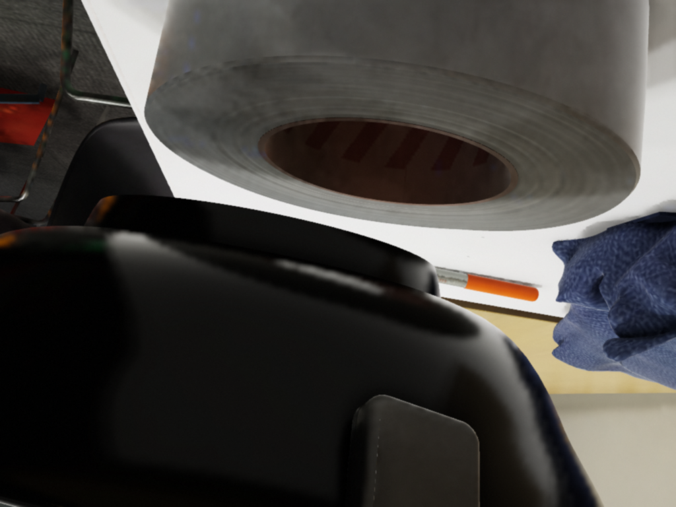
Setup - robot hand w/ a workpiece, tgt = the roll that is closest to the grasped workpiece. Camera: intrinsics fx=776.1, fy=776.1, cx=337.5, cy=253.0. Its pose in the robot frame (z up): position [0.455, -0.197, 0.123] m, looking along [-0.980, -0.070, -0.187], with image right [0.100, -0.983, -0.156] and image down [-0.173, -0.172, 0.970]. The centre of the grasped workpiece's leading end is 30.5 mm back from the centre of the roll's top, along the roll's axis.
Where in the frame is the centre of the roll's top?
[384, 169]
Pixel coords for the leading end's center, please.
[269, 242]
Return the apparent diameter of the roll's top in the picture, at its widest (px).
496 px
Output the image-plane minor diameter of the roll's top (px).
155 px
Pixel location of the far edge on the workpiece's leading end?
[275, 264]
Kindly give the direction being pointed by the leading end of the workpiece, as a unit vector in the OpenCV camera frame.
[0.19, -0.97, 0.15]
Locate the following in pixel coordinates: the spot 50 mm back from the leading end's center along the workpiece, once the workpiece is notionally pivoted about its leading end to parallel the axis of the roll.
[237, 419]
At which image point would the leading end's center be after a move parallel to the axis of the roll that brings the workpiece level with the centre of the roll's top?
[287, 141]
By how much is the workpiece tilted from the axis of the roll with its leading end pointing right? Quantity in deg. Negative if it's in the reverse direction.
1.8
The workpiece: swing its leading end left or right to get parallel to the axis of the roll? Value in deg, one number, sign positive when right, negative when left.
-1.8
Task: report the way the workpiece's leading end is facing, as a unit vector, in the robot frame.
[0.04, -0.03, -1.00]
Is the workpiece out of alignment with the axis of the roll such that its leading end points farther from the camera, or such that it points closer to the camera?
closer
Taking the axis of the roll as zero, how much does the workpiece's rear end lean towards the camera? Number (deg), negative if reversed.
-2.3
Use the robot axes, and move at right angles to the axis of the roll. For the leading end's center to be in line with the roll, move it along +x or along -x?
-x
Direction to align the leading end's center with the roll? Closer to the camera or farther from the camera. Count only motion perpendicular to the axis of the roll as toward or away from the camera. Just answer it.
farther
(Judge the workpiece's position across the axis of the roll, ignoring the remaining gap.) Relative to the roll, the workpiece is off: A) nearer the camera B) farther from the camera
A
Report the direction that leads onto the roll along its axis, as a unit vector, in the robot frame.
[0.00, 0.00, -1.00]
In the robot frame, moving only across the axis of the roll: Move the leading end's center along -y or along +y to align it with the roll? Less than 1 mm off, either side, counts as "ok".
-y
